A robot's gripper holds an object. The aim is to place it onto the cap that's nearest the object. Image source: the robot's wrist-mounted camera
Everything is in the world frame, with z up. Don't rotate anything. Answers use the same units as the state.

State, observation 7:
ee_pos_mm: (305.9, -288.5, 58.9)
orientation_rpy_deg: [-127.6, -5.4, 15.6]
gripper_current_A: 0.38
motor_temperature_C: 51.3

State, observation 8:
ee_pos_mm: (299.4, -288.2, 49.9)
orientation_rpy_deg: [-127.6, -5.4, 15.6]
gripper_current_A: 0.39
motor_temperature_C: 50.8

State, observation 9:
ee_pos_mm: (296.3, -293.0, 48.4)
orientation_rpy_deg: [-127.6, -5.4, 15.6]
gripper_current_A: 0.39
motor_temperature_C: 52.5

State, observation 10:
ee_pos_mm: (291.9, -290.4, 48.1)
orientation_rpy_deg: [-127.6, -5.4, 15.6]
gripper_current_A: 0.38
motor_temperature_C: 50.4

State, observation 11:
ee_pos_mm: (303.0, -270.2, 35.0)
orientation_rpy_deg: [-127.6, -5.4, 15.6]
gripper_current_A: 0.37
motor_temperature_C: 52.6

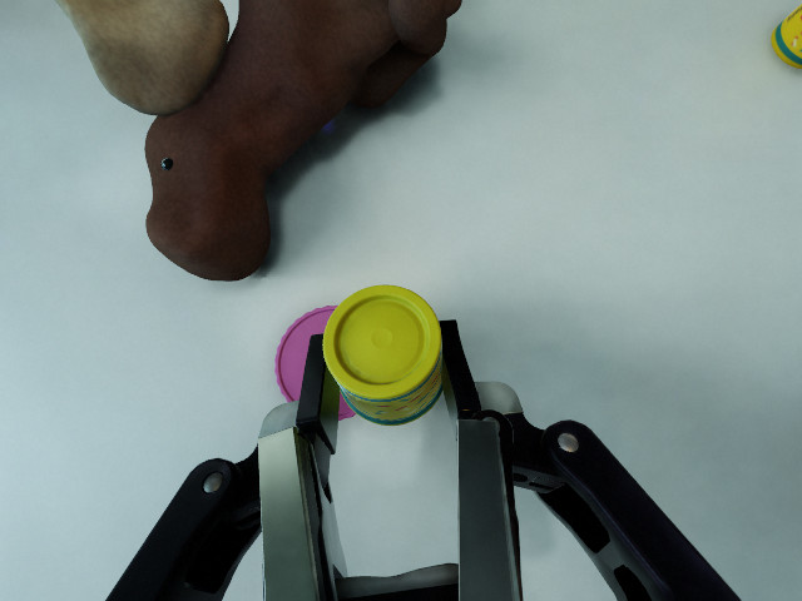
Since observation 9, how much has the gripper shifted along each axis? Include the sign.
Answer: (6.7, 22.8, -13.4)
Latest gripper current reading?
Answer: 0.37 A
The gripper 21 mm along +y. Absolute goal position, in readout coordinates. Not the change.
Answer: (303.0, -249.2, 35.0)
